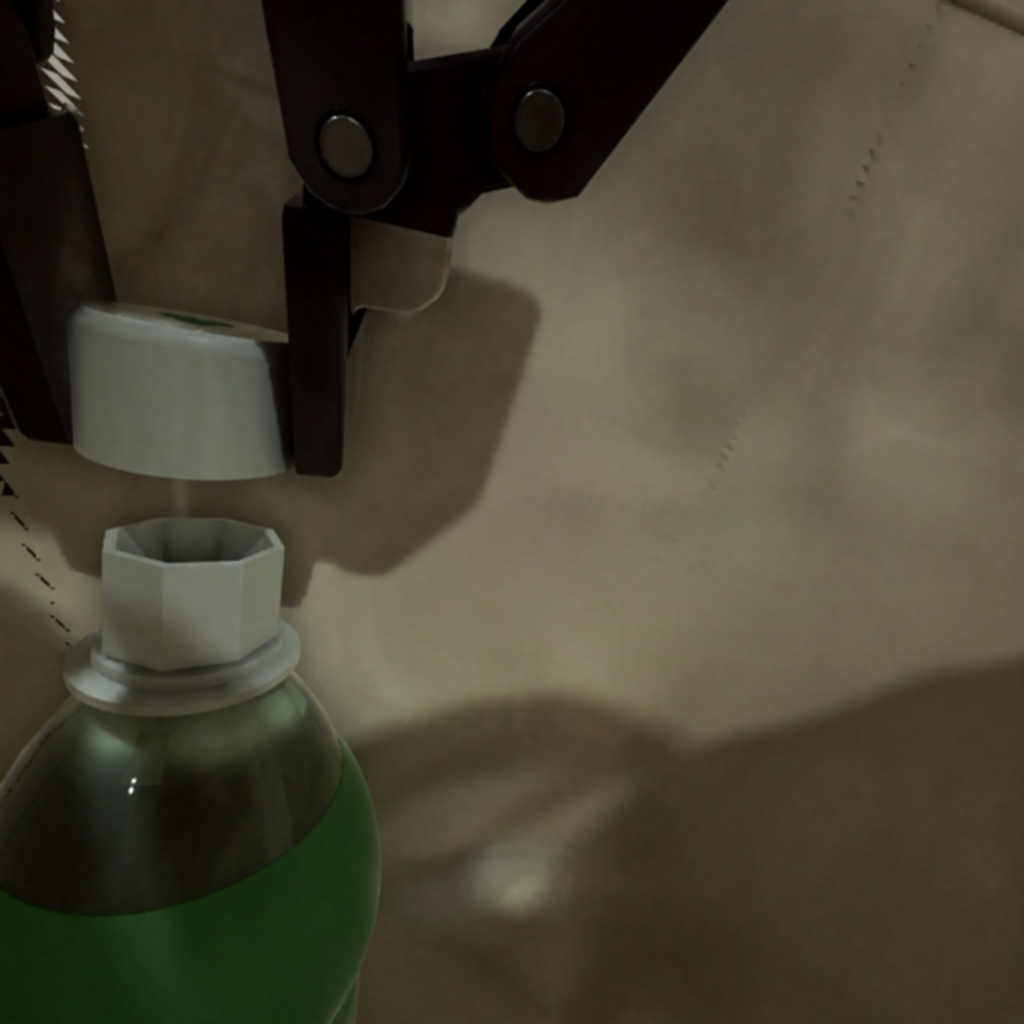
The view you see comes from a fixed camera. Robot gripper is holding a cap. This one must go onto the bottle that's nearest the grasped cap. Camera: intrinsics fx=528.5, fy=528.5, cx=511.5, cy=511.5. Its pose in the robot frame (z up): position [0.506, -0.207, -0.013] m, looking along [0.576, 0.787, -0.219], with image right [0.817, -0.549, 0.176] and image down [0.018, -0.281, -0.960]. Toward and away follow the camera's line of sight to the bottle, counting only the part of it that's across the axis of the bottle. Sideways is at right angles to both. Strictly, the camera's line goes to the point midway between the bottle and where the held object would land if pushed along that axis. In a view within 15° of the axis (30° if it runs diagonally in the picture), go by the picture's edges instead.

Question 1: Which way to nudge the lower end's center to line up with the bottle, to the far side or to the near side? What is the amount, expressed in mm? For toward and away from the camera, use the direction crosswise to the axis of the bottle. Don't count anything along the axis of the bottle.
5.7 mm to the near side
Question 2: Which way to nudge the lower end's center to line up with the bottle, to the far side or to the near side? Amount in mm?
5.7 mm to the near side
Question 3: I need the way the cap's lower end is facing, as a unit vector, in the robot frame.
[0.03, 0.10, -0.99]
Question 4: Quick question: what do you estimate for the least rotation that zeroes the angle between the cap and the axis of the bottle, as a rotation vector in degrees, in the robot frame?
[-6, 2, 0]
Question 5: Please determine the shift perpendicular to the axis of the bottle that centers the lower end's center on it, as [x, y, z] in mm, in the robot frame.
[0.3, -5.7, 0.0]
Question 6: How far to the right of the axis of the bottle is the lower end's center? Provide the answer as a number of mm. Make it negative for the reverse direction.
-0.7
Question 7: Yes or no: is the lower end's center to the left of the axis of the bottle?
yes
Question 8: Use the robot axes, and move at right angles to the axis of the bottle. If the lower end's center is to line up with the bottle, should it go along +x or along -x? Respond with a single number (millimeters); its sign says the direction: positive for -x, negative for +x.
-0.3
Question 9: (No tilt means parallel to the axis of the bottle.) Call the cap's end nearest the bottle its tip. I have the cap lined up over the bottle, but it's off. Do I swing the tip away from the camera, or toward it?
Toward the camera.
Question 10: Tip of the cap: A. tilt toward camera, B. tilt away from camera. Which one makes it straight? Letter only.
A
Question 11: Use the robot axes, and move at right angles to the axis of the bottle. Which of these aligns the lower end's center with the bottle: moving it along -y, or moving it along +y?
-y
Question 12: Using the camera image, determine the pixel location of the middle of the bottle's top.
(199, 538)
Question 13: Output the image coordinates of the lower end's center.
(197, 448)
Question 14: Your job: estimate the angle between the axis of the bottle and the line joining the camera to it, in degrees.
71
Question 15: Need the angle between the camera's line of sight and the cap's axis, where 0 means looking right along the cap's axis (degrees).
74
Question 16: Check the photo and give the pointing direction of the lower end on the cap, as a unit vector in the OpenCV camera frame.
[-0.21, 0.93, 0.32]
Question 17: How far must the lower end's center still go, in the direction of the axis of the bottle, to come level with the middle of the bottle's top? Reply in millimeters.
12.9 mm
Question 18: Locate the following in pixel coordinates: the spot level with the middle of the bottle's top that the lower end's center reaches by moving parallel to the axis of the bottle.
(194, 527)
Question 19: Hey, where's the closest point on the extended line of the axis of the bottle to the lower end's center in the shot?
(203, 455)
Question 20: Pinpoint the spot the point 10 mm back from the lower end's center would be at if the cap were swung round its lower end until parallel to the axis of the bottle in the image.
(200, 383)
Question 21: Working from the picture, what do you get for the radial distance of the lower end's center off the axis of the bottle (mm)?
5.7
